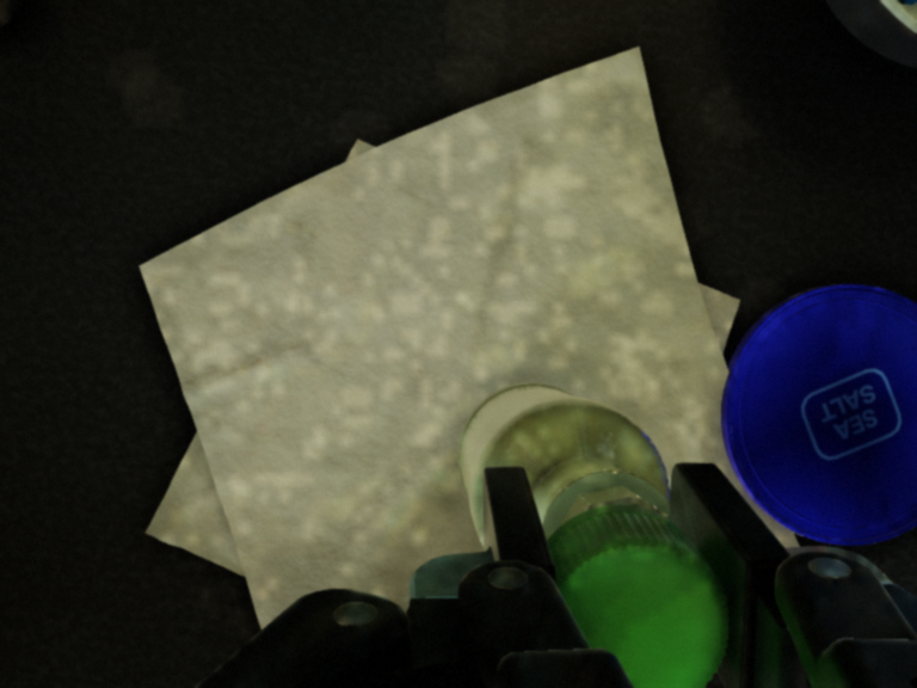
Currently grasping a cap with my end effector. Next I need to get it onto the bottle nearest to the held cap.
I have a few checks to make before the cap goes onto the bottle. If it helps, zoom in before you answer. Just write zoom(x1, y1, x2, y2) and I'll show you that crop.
zoom(430, 348, 770, 688)
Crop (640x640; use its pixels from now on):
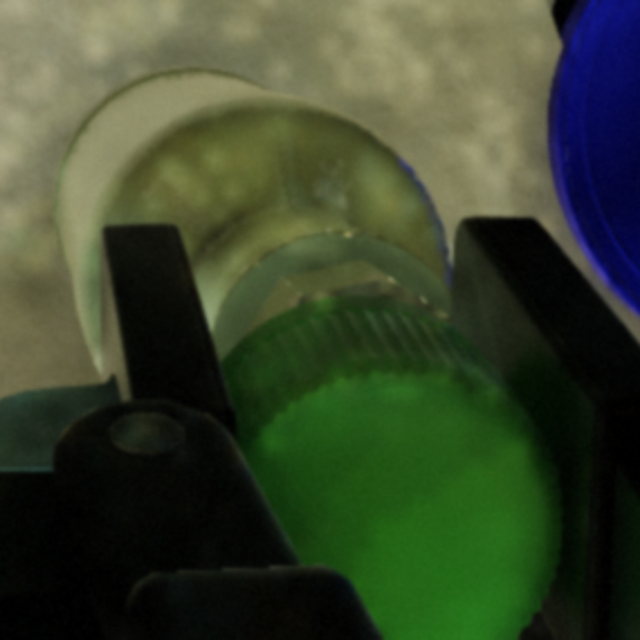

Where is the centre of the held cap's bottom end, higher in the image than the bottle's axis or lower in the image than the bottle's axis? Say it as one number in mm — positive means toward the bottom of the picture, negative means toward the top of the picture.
-0.3

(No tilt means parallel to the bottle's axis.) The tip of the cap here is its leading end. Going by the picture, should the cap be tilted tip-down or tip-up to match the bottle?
tip-down

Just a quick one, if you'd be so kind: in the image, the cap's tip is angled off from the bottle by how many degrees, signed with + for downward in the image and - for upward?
-9°

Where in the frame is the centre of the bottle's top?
[366, 393]

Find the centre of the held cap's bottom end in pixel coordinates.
[350, 452]

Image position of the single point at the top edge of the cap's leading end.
[355, 294]

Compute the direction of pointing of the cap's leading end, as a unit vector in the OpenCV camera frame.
[-0.04, -0.15, 0.99]

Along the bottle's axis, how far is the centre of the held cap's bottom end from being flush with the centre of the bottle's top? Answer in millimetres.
23.8 mm

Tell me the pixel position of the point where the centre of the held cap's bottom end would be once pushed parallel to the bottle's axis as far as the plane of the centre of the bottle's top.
[298, 391]
